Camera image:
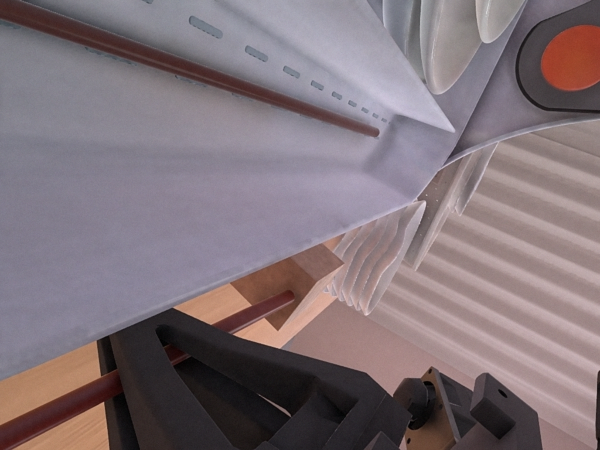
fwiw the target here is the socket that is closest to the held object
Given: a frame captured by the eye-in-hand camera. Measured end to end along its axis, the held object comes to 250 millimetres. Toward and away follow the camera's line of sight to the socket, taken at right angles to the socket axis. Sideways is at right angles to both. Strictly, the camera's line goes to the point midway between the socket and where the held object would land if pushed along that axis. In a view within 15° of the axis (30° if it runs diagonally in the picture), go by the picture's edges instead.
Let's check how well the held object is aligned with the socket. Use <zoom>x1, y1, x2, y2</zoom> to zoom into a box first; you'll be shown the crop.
<zoom>240, 250, 340, 350</zoom>
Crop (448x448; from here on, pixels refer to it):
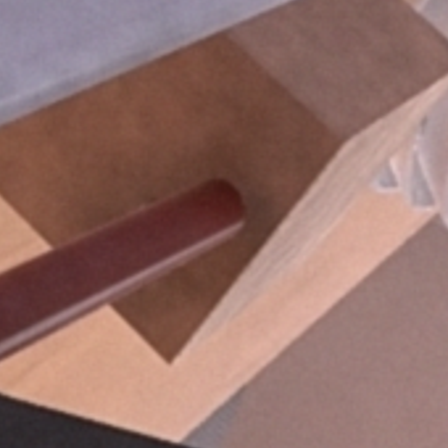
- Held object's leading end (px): (217, 208)
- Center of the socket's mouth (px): (164, 232)
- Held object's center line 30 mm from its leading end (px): (55, 288)
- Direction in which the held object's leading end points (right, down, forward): [0.46, -0.08, 0.89]
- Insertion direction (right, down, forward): [0.43, -0.13, 0.89]
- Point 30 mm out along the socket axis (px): (8, 331)
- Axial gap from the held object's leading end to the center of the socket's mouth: 2 mm
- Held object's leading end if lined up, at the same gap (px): (153, 239)
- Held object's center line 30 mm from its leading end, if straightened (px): (64, 306)
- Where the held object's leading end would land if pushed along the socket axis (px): (228, 201)
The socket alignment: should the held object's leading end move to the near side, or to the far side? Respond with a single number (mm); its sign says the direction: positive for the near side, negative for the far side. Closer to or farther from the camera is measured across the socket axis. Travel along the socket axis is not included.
-9
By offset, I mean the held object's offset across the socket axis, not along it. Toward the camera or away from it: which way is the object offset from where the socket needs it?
Toward
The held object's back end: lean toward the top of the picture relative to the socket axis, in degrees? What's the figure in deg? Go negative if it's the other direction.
+3
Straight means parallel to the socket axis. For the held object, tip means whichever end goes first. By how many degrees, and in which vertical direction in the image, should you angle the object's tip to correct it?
3° up
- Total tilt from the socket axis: 3°
